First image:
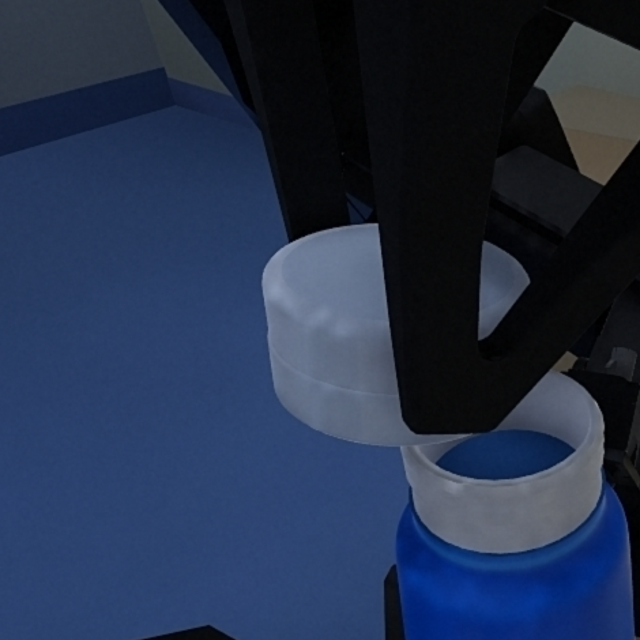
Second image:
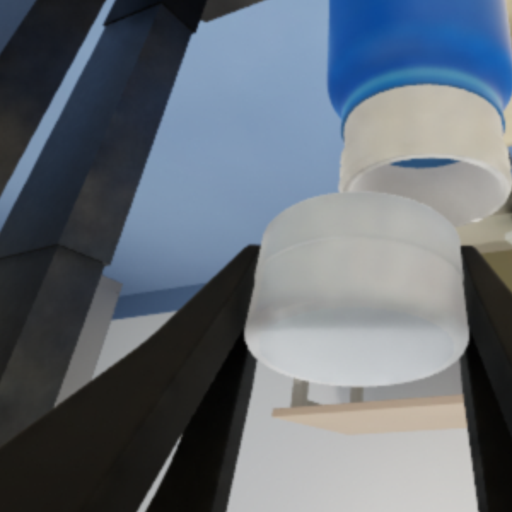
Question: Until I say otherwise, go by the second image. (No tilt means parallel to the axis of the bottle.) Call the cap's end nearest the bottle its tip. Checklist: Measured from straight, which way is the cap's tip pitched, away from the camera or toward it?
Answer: The tip is pitched 8.2° away from the camera.
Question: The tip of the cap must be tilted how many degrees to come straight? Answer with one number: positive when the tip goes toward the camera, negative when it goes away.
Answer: +8.2°
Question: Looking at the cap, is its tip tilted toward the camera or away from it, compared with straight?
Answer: away
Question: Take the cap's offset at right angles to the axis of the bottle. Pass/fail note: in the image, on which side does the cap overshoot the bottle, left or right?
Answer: Left
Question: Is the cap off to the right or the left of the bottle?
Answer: It's off to the left.
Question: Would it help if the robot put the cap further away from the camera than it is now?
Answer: No
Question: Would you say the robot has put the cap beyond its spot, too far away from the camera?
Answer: Yes
